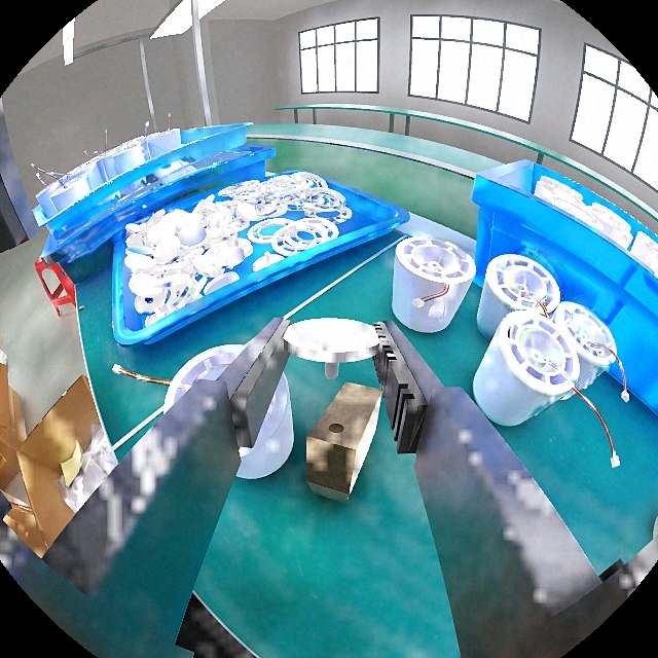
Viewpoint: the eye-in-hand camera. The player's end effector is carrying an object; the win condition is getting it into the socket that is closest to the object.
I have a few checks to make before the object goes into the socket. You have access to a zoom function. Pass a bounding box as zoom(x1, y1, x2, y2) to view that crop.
zoom(250, 310, 420, 480)
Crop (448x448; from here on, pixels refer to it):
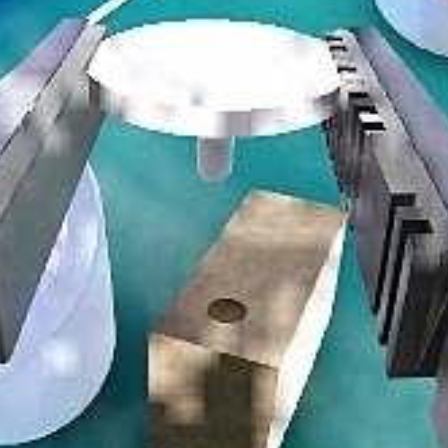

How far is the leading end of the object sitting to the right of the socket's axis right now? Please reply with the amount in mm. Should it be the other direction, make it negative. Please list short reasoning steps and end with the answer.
Leading end at [214, 176], socket at [226, 310]
Gap along the axis ≈ 22.3 mm
Pushed straight in, it lands at [205, 310]
Its miss has a component of 21.7 px to the left
Scale that way ≈ 6.9 px/mm
Offset = 21.7 / 6.9 = 3.1 mm
Final answer: -3.1

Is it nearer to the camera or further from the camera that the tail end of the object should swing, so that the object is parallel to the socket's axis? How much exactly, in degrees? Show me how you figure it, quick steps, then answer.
If it were straight, the object would be seen about 62° from end-on
It's seen about 62° from end-on
Its tail end leans 62 - 62 = 0°
Final answer: 0°
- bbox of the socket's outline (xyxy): [206, 298, 247, 323]
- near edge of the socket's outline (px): [226, 323]
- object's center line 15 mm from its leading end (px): [217, 67]
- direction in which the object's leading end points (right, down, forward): [-0.02, 0.95, 0.30]
